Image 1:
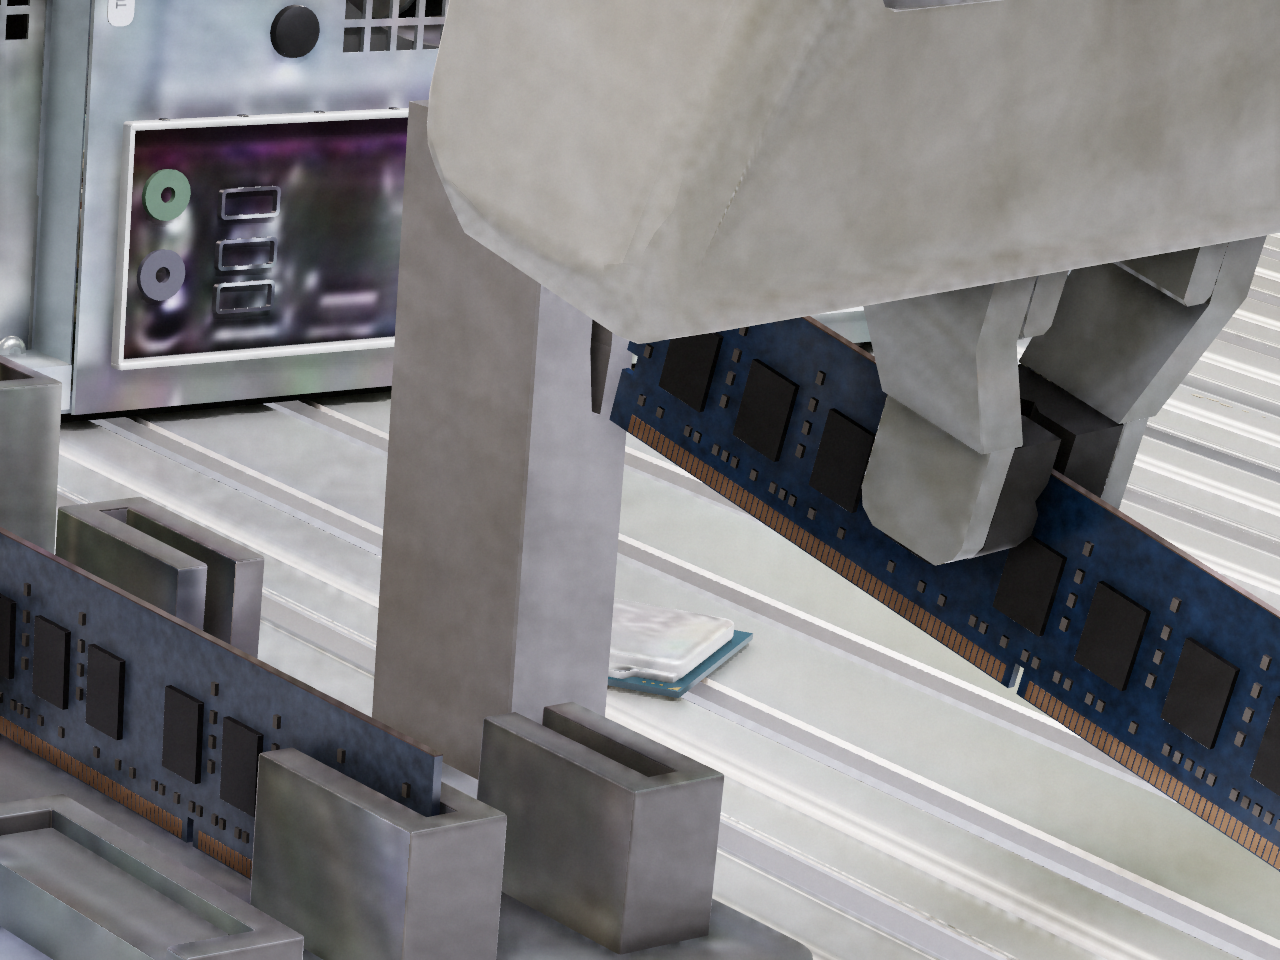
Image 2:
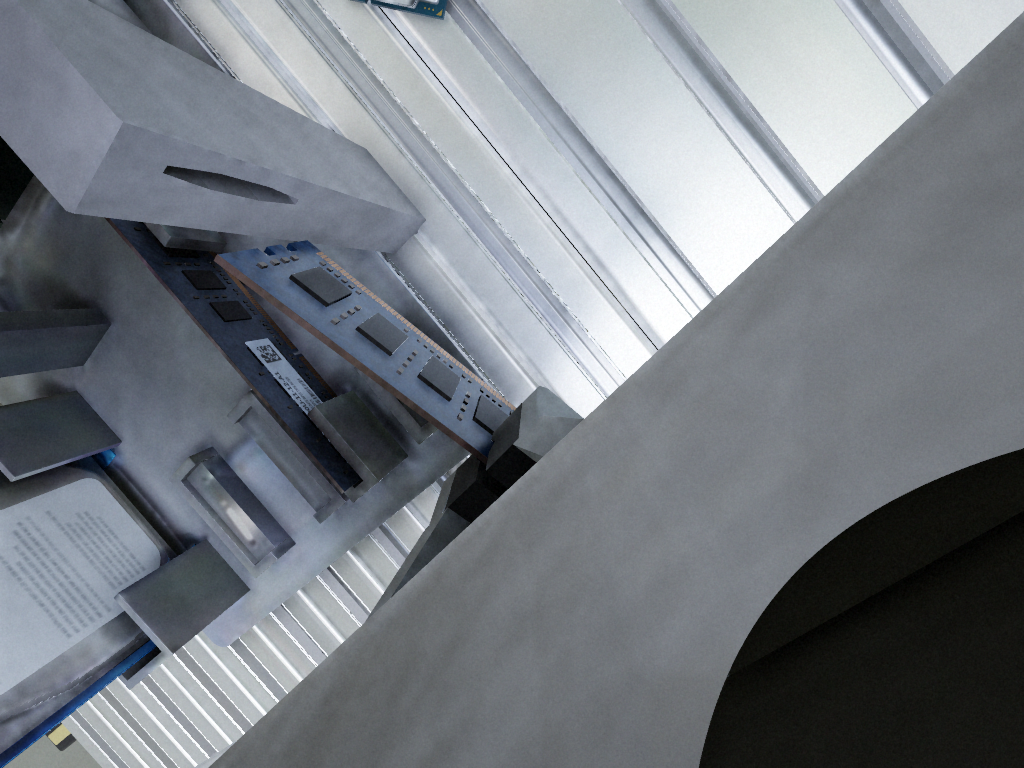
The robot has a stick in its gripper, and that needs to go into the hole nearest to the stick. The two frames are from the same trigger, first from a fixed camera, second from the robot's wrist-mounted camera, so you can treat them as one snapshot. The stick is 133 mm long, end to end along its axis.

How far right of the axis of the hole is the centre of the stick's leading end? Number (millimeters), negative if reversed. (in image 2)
-3.8
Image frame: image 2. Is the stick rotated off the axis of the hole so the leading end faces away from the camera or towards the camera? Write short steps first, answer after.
If it were straight, the stick would be seen about 61° from end-on
It's seen about 70° from end-on
Its rear end leans 70 - 61 = 9° away from the camera, so its leading end points towards the camera
Answer: Towards
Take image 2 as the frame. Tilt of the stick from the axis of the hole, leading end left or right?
Left
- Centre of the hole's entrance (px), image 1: (603, 310)
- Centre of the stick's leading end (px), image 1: (636, 323)
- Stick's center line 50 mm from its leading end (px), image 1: (889, 487)
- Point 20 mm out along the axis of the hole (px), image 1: (692, 342)
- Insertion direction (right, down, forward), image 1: [-0.62, -0.25, 0.74]
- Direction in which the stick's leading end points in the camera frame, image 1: [-0.67, -0.45, 0.59]
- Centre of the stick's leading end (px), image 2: (268, 248)
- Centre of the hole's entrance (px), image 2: (242, 188)
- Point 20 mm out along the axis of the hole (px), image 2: (309, 266)
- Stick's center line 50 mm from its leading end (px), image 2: (465, 402)
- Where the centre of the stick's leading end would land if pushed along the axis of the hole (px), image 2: (227, 201)
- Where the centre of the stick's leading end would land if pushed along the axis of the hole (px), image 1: (583, 303)
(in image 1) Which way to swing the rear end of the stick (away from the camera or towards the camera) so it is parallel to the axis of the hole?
Towards
